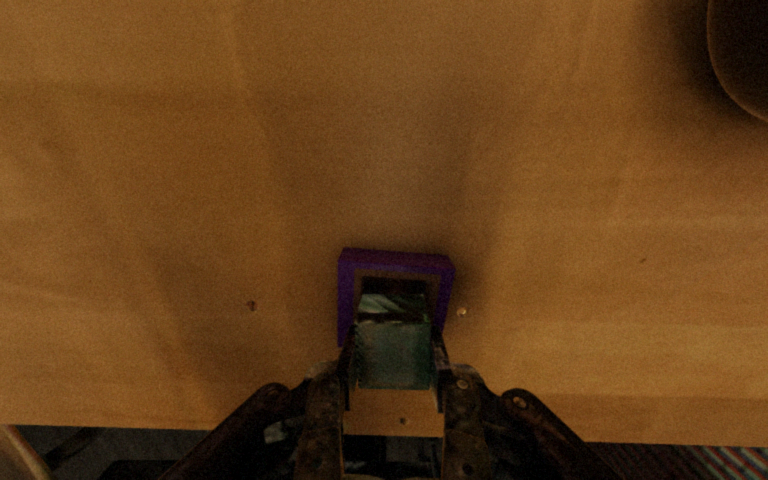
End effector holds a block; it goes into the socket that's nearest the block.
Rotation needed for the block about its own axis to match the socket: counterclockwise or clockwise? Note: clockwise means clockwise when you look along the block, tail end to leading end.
Clockwise
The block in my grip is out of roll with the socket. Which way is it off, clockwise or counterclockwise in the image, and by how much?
Counterclockwise, by 6°.
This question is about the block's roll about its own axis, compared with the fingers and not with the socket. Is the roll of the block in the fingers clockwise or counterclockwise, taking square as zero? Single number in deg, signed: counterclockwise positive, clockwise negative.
1
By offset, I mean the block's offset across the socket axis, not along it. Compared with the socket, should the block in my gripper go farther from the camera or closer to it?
It should go closer to the camera.
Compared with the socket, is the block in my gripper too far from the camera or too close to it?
It's too far from the camera.
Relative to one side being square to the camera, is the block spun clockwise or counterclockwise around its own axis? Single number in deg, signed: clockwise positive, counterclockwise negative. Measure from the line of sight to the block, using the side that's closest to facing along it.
-1
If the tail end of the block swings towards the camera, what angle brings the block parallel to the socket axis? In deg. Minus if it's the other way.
-7
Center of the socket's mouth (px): (394, 310)
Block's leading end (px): (393, 323)
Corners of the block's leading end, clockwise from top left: (362, 293), (424, 293), (423, 350), (365, 350)
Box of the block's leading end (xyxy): [362, 293, 424, 350]
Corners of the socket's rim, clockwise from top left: (361, 275), (433, 281), (423, 341), (358, 336)
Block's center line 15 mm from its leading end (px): (393, 338)
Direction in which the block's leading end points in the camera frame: [0.05, -0.23, 0.97]
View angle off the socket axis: 38°
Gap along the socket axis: 0.5 cm
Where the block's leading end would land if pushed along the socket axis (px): (393, 317)
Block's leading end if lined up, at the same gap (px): (394, 315)
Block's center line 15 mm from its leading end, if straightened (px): (394, 341)
